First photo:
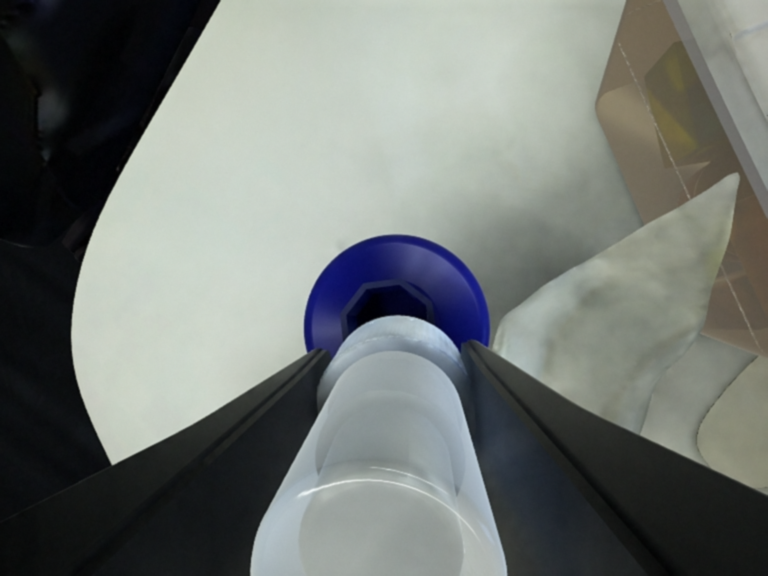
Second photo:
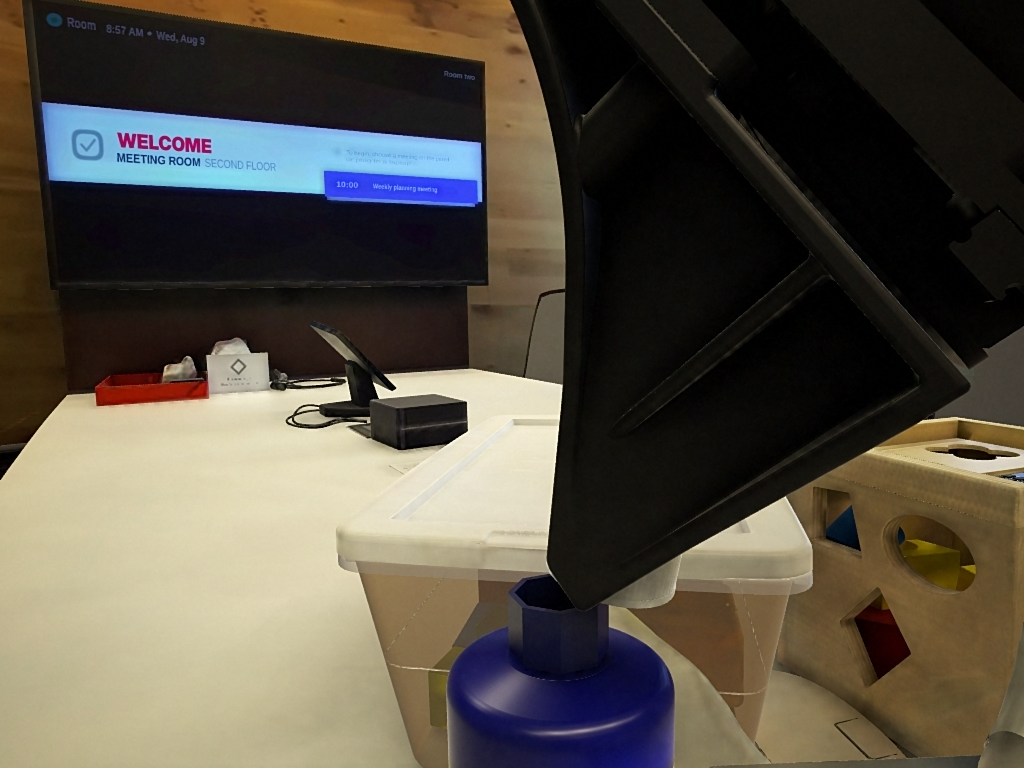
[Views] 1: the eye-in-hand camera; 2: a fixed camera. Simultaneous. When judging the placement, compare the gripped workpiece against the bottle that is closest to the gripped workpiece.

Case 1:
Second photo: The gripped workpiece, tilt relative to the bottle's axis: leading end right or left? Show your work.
Leading end at x=609, y=575
10 mm back along its center line: x=618, y=532
If it were straight, that would be at x=609, y=530
The difference has a component of 8.8 px right
At about 4.74 px/mm, that's 8.8 / 4.74 = 1.9 mm
Its back end leans asin(1.9 / 10) = 11° that way, so its leading end points left
Answer: Left

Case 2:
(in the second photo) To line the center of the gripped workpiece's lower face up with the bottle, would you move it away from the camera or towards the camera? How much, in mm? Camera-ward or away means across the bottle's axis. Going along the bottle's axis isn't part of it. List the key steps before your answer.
Leading end at x=609, y=575, bottle at x=557, y=591
Gap along the axis ≈ 5.0 mm
Pushed straight on, it lands at x=609, y=597
Its miss has a component of 4.5 px towards the camera
Scale that way ≈ 1.88 px/mm
Offset = 4.5 / 1.88 = 2.4 mm
Answer: 2.4 mm away

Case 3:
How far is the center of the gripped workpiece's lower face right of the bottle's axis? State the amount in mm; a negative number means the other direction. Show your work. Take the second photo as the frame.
Leading end at x=609, y=575, bottle at x=557, y=591
Gap along the axis ≈ 5.0 mm
Pushed straight on, it lands at x=609, y=597
Its miss has a component of 51.8 px right
Scale that way ≈ 4.6 px/mm
Offset = 51.8 / 4.6 = 11.3 mm
Answer: 11.3

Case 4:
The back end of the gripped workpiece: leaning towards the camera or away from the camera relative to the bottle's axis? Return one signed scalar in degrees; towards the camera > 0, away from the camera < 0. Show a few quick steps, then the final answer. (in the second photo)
Leading end at x=609, y=575
10 mm back along its center line: x=618, y=532
If it were straight, that would be at x=609, y=530
The difference has a component of 0.9 px towards the camera
At about 1.53 px/mm, that's 0.9 / 1.53 = 0.6 mm
Its back end leans asin(0.6 / 10) = 3° that way, so its leading end points away from the camera
Answer: 3
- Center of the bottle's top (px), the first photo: x=387, y=326
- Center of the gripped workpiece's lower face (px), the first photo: x=398, y=382
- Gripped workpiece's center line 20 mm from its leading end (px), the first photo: x=393, y=425
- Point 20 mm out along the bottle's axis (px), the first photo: x=376, y=328
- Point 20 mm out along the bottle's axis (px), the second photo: x=556, y=503
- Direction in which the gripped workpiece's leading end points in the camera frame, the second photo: [-0.16, 0.97, 0.18]
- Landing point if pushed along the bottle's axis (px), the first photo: x=399, y=378
